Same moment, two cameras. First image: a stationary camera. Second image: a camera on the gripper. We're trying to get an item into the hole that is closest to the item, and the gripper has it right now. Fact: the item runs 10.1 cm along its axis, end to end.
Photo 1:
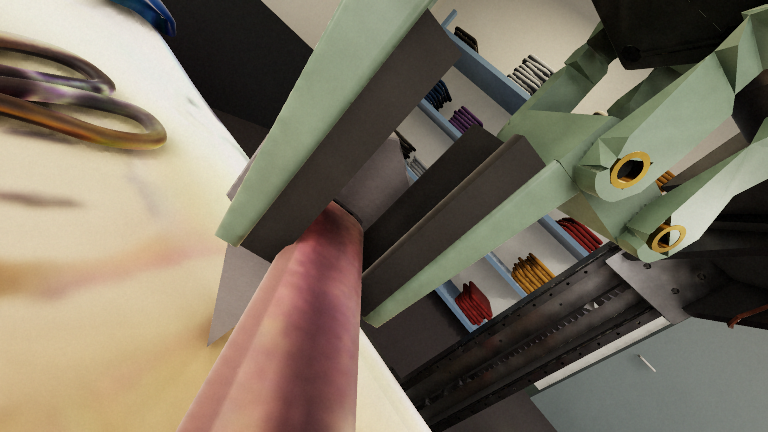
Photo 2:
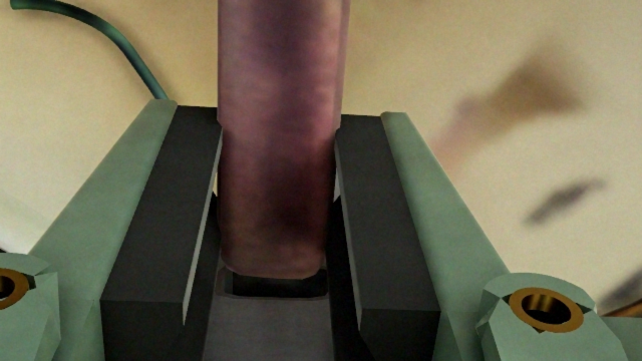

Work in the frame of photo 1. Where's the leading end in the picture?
[334, 214]

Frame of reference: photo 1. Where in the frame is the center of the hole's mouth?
[330, 213]

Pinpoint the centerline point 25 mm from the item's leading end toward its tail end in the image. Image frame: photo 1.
[320, 266]

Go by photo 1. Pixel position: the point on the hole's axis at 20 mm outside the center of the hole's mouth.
[319, 249]

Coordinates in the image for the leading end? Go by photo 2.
[276, 270]

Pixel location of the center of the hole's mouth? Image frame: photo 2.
[277, 281]

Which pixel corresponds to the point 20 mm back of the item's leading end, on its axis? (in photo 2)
[279, 163]

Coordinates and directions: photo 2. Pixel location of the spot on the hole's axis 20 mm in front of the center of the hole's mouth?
[281, 178]

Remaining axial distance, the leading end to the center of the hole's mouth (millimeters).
3.9 mm

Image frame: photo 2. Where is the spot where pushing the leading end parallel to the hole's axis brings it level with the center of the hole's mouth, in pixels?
[275, 289]

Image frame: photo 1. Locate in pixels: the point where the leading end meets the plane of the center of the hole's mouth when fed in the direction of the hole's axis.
[336, 208]

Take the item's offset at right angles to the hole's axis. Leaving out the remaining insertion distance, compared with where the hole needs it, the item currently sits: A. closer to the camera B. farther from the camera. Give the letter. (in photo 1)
A

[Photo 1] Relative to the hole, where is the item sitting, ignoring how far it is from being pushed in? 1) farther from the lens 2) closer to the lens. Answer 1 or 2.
2

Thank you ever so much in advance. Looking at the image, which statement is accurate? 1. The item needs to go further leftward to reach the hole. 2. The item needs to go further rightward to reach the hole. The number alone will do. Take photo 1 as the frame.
1

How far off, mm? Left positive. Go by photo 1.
-1.4 mm

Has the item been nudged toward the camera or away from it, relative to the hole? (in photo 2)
Toward it
